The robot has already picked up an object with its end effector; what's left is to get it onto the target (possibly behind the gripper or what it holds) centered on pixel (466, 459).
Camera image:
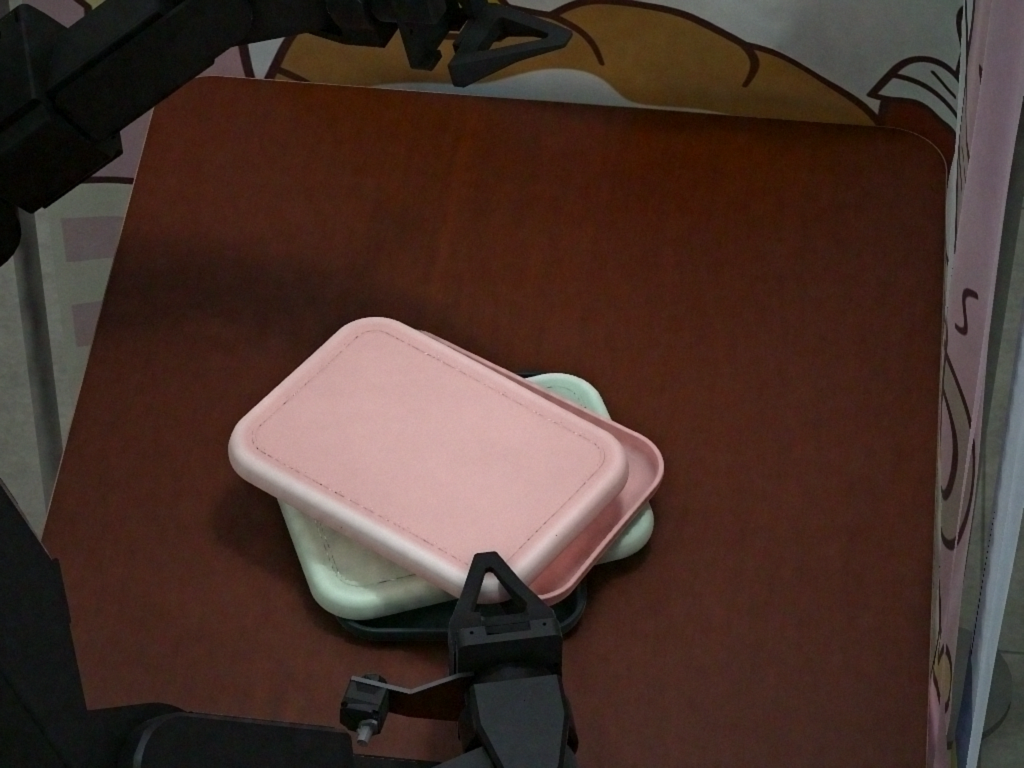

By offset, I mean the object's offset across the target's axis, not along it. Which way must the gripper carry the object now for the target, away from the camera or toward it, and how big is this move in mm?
Away from the camera, 18.5 mm.
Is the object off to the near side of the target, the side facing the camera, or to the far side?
near
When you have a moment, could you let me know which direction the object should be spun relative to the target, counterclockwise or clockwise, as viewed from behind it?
Counterclockwise
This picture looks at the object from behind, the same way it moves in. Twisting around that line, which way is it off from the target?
Clockwise.
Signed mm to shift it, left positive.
-24.9 mm
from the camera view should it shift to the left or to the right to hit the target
to the right
